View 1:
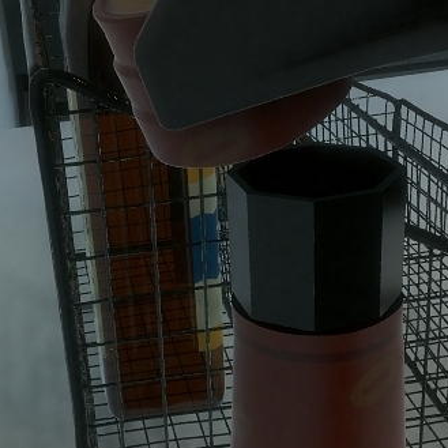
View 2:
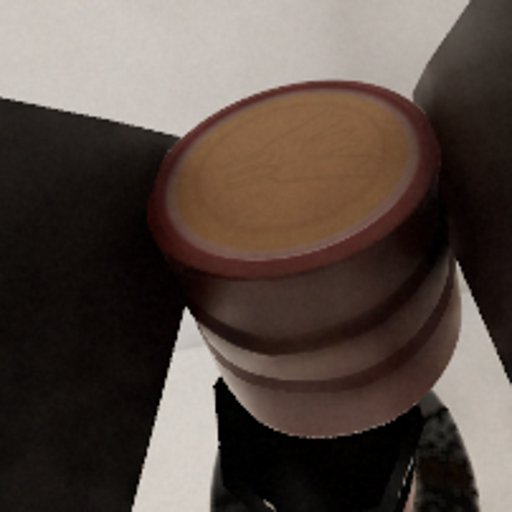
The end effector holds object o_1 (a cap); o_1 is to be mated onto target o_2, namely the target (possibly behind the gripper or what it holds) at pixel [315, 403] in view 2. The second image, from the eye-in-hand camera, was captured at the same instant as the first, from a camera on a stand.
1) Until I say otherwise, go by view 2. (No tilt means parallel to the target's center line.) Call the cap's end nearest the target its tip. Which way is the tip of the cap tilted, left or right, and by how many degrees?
Right, 4 degrees

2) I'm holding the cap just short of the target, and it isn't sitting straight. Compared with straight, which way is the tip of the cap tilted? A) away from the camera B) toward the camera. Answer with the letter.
B

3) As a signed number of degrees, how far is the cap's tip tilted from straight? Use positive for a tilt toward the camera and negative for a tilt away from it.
+19°

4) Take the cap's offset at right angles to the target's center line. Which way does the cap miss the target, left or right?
right

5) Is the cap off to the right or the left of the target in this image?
The right

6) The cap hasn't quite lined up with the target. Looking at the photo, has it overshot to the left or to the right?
It has overshot to the right.

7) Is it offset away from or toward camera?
Away
